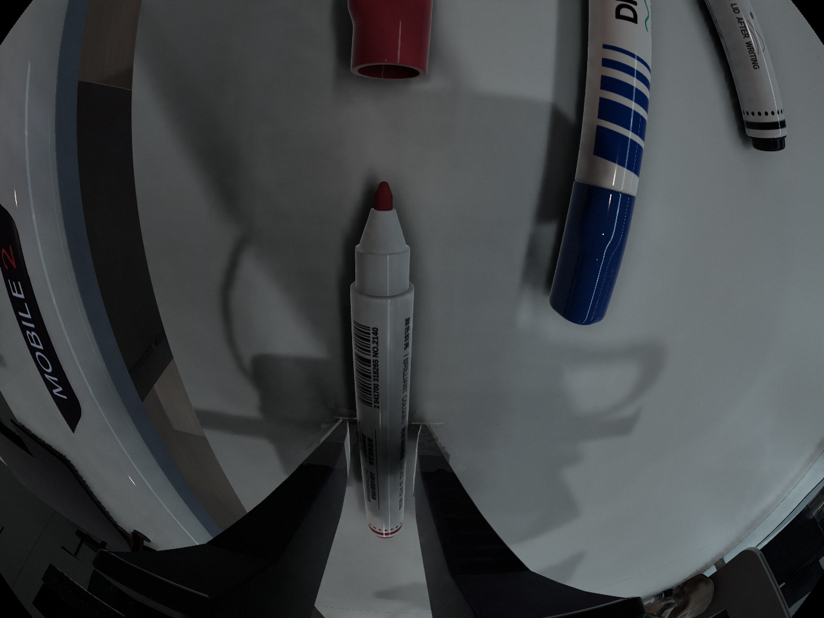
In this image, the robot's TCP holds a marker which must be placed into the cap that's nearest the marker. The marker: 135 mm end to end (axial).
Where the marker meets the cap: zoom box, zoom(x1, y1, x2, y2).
zoom(230, 20, 570, 360)
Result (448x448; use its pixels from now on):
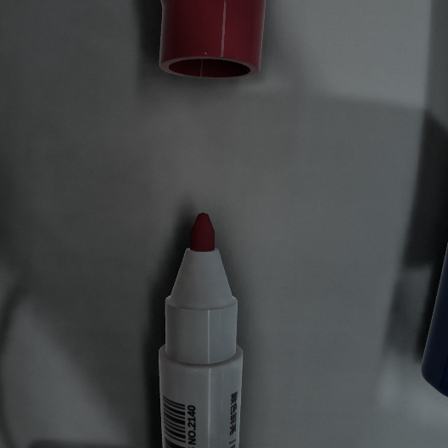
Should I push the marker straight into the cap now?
Yes. It's lined up and straight, so push it straight in.
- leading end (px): (203, 212)
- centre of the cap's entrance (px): (209, 68)
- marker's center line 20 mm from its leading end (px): (200, 330)
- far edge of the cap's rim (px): (208, 77)
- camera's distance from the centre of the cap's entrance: 7.2 cm
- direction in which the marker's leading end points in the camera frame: [0.04, -0.90, -0.44]
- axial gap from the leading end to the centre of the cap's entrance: 23 mm
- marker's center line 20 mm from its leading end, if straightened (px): (198, 330)
